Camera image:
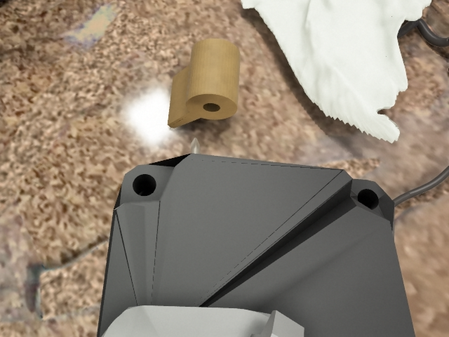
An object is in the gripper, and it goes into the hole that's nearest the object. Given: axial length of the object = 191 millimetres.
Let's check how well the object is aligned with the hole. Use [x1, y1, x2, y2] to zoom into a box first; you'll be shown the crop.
[130, 70, 230, 170]
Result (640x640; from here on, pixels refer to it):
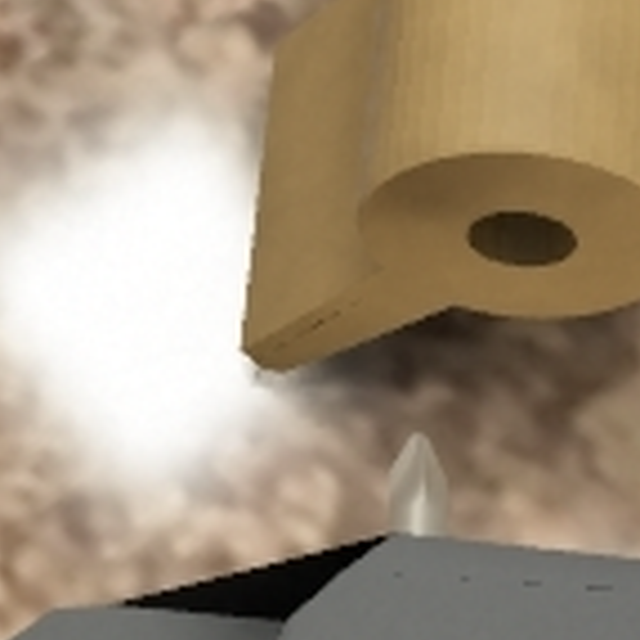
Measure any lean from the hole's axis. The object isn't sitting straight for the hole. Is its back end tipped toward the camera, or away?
Toward
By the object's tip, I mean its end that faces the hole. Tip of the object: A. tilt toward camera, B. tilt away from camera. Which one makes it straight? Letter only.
A
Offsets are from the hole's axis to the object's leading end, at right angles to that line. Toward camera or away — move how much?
5.7 mm away from the camera.
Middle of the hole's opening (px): x=522, y=239
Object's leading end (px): x=419, y=436
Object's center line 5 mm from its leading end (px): x=418, y=479
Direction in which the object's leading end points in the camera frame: [-0.03, -0.79, 0.61]
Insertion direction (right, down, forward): [0.06, -0.93, 0.36]
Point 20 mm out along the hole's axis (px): x=506, y=433
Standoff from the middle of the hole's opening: 23.7 mm
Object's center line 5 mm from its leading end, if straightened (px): x=415, y=488
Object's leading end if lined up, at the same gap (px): x=503, y=470
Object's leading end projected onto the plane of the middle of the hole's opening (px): x=441, y=200
